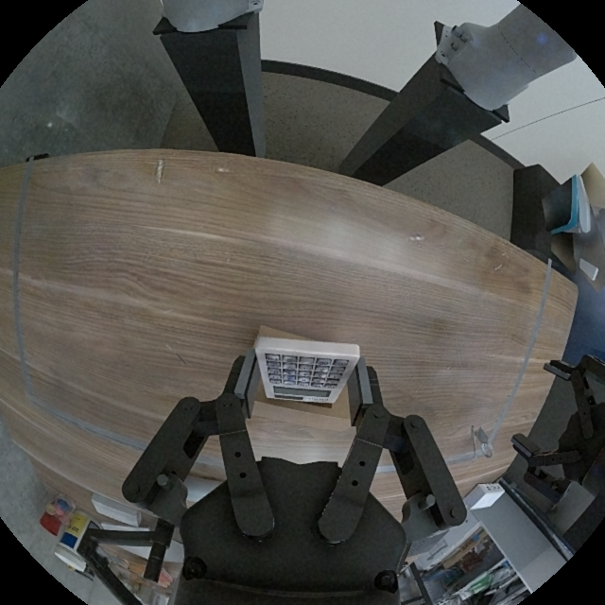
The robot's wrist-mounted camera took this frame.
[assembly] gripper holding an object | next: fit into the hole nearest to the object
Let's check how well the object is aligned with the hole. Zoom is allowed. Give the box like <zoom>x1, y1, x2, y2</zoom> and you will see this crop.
<zoom>180, 270, 410, 500</zoom>
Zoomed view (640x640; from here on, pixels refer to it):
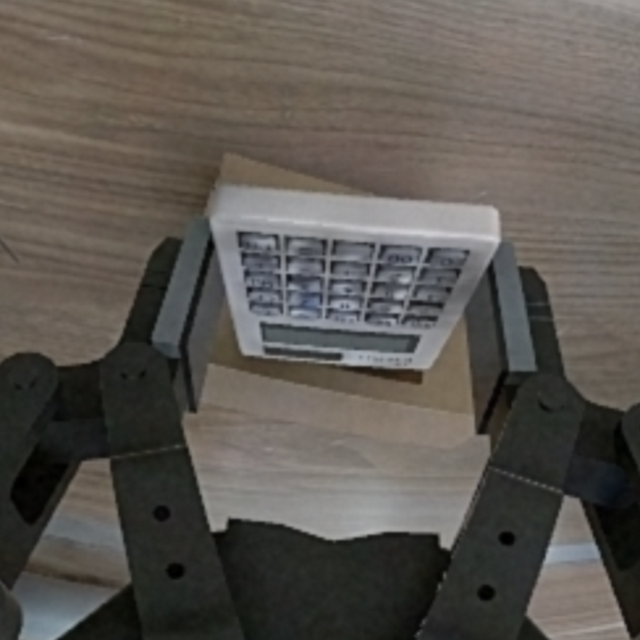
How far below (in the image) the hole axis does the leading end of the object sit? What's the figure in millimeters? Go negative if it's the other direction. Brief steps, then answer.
Leading end at (336, 352), hole at (337, 349)
Gap along the axis ≈ 20.0 mm
Pushed straight in, it lands at (316, 376)
Its miss has a component of 29.2 px toward the bottom of the picture
Scale that way ≈ 2.83 px/mm
Offset = 29.2 / 2.83 = 10.3 mm
Answer: 10.3
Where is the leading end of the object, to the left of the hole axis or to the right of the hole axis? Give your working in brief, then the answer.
Leading end at (336, 352), hole at (337, 349)
Gap along the axis ≈ 20.0 mm
Pushed straight in, it lands at (316, 376)
Its miss has a component of 20.8 px left
Scale that way ≈ 3.02 px/mm
Offset = 20.8 / 3.02 = 6.9 mm
Answer: left
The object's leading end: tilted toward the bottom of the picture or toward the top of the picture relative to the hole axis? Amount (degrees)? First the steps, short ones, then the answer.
Leading end at (336, 352)
50 mm back along its center line: (345, 288)
If it were straight, that would be at (402, 269)
The difference has a component of 23.5 px toward the bottom of the picture
At about 3.71 px/mm, that's 23.5 / 3.71 = 6.3 mm
Its tail end leans asin(6.3 / 50) = 7° that way, so its leading end points toward the top of the picture
Answer: 7 degrees up
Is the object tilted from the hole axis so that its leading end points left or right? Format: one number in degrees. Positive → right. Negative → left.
16
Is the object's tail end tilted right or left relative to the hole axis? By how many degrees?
16 degrees left
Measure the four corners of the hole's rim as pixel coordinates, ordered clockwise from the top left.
(249, 310), (424, 349), (423, 385), (242, 347)
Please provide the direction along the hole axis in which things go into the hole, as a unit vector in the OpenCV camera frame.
[-0.32, 0.67, 0.67]
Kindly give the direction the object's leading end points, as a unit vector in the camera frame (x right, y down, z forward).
[-0.05, 0.62, 0.79]
